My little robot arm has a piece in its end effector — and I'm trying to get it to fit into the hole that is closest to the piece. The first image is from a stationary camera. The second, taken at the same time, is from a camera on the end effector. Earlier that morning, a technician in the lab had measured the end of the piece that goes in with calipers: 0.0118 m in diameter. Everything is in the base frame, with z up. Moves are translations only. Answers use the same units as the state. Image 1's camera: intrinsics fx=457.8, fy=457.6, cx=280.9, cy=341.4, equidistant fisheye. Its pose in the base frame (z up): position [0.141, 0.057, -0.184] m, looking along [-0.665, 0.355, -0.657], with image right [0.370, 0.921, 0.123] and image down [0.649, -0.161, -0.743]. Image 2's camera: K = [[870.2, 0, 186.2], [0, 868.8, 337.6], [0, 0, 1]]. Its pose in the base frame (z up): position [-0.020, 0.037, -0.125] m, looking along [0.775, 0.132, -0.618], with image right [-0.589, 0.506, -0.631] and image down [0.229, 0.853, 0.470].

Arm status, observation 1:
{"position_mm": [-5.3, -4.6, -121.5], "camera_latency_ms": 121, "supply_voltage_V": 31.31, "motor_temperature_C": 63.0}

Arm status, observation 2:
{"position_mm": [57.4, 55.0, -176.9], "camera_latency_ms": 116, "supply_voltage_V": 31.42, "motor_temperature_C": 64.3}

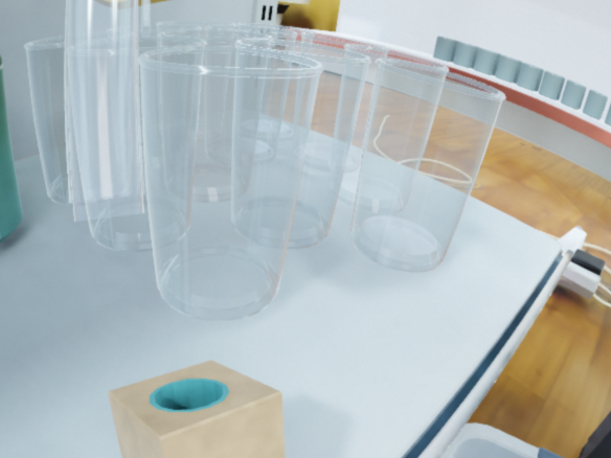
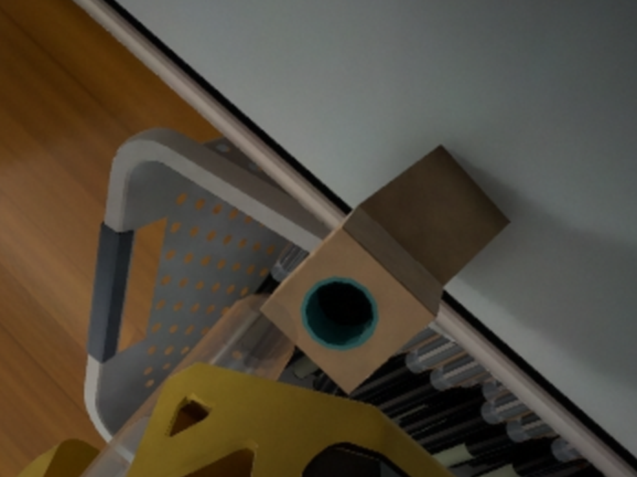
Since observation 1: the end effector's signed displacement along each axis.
[62.7, 59.6, -55.4]

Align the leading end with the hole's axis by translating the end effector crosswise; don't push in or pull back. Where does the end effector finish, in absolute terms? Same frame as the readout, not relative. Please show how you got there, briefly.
Now at [57.4, 55.0, -176.9]
Move by [-1.5, 9.8, -0.7]
x: 57.4 - 1.5 = 55.9
y: 55.0 + 9.8 = 64.8
z: -176.9 - 0.7 = -177.6
Final answer: [55.9, 64.8, -177.6]

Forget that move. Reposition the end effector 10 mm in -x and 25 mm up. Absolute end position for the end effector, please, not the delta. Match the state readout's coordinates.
[47.4, 55.0, -151.9]
